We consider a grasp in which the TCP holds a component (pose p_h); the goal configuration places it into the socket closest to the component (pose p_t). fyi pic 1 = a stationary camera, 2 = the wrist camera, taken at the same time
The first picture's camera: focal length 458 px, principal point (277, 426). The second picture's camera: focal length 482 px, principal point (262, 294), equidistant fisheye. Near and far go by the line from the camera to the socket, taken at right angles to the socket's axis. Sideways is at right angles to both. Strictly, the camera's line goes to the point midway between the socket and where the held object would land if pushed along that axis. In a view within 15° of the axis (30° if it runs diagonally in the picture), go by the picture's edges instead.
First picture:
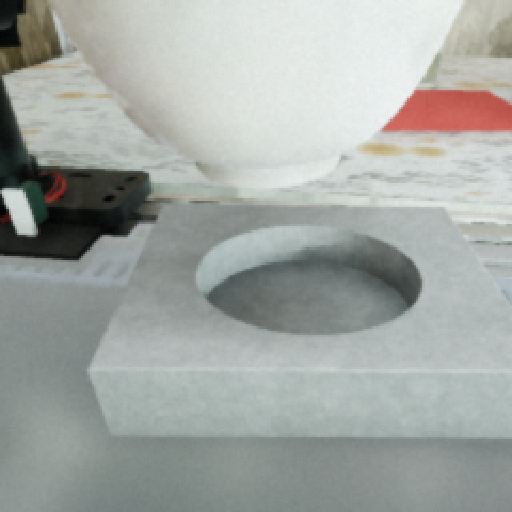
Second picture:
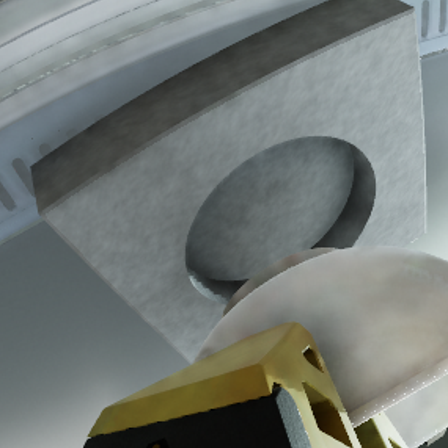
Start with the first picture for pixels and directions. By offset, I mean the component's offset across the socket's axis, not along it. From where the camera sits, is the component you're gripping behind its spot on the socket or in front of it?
Behind

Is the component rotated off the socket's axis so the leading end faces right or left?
Right

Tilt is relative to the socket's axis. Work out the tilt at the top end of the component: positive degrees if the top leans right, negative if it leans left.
-3°

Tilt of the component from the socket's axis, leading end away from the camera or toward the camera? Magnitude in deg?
Away, 5°

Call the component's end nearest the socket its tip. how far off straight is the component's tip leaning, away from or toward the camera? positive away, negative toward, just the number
+5°
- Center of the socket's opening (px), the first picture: (308, 271)
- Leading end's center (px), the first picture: (268, 158)
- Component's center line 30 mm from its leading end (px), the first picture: (262, 49)
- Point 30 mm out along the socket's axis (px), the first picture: (314, 187)
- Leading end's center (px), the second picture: (289, 298)
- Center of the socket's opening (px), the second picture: (287, 230)
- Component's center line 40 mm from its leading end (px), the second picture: (348, 400)
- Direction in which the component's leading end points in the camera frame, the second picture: [-0.42, -0.76, 0.49]
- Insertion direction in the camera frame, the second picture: [-0.44, -0.70, 0.56]
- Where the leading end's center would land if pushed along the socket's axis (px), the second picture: (244, 232)
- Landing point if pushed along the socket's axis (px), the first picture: (268, 256)

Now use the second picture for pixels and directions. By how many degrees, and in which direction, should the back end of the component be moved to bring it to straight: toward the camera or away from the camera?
4°, toward the camera

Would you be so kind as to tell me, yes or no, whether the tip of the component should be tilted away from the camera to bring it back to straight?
Yes
